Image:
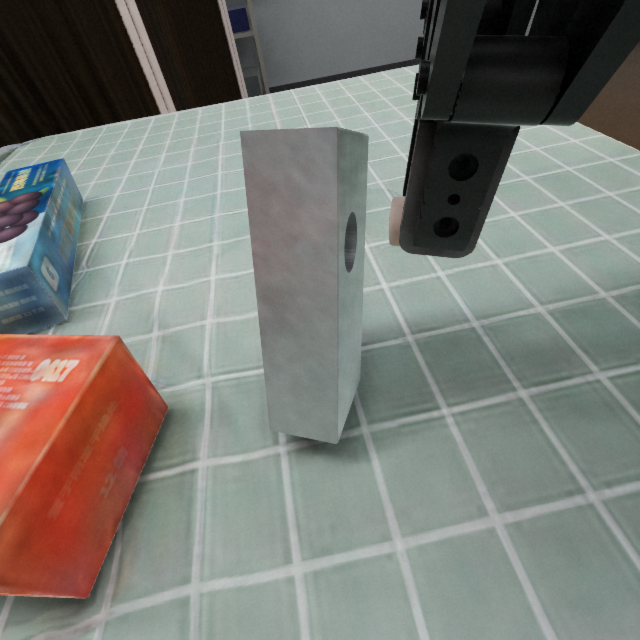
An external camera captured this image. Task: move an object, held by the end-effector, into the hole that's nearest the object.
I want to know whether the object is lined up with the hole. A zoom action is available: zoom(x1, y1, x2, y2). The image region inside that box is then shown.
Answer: zoom(280, 140, 480, 340)
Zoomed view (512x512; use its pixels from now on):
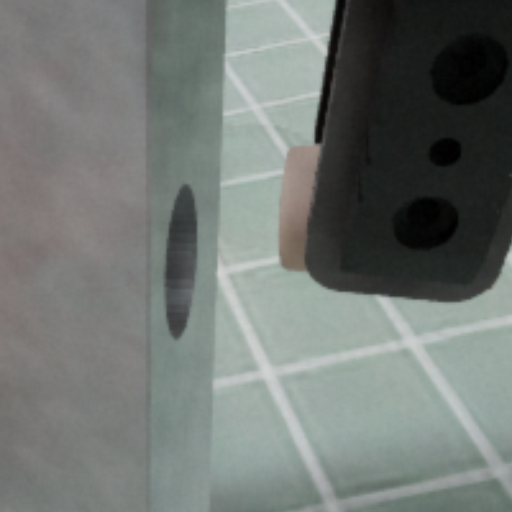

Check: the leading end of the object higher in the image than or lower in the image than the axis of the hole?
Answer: Higher

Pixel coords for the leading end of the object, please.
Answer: [285, 209]

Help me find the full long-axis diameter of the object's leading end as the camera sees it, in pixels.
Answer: 125

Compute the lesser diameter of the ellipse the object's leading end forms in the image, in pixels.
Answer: 13

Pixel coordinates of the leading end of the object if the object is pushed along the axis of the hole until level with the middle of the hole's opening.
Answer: [184, 205]

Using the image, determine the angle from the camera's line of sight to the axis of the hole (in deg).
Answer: 78
